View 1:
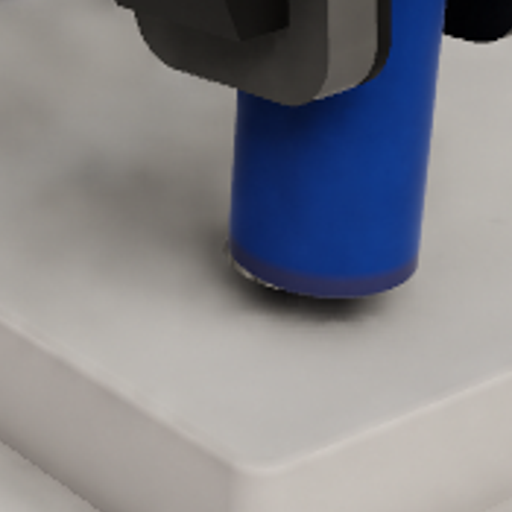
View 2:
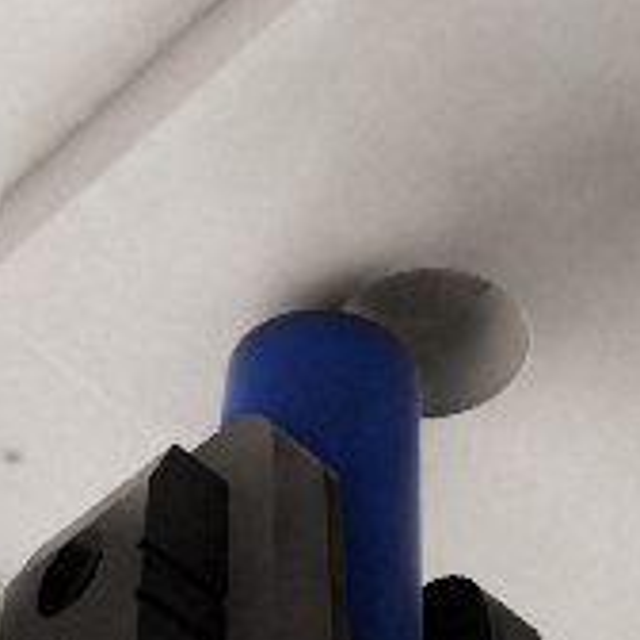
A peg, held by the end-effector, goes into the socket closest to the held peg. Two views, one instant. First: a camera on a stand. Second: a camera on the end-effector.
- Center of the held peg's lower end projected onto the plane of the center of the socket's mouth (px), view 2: (321, 345)
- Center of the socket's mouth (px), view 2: (428, 347)
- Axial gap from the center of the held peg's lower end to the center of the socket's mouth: 4 mm
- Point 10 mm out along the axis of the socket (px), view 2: (437, 429)
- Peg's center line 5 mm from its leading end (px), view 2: (319, 420)
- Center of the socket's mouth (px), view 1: (317, 254)
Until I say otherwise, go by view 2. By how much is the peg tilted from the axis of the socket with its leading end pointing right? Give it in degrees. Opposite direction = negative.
4
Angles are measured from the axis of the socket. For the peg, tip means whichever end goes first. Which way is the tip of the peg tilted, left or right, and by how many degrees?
Right, 4 degrees
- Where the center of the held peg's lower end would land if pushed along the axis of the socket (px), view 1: (319, 297)
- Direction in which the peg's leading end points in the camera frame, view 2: [0.14, -0.65, 0.75]
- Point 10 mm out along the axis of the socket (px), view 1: (323, 154)
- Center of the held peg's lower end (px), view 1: (321, 254)
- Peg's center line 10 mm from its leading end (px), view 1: (330, 152)
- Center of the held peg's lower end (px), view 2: (322, 378)
